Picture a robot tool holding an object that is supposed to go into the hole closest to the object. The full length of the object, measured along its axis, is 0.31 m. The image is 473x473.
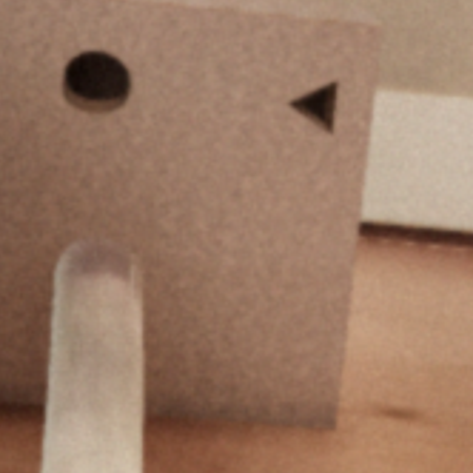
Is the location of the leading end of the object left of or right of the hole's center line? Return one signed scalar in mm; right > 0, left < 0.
+3

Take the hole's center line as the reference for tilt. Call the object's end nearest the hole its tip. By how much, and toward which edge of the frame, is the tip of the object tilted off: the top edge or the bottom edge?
16.7° toward the top edge

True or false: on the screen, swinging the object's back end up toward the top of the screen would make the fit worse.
False

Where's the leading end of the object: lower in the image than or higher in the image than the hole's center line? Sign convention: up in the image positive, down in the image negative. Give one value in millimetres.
-5

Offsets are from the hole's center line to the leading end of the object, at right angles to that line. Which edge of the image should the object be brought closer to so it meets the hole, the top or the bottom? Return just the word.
top
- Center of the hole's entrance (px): (96,84)
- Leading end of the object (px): (98,265)
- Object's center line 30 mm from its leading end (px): (95,381)
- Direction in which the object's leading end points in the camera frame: [-0.06, -0.59, 0.81]

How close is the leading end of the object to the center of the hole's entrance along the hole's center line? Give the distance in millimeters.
Unclear from nearly end-on: probably 117 to 163 mm. A side view would help.
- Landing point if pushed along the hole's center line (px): (110,107)
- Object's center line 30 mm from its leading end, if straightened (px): (94,316)
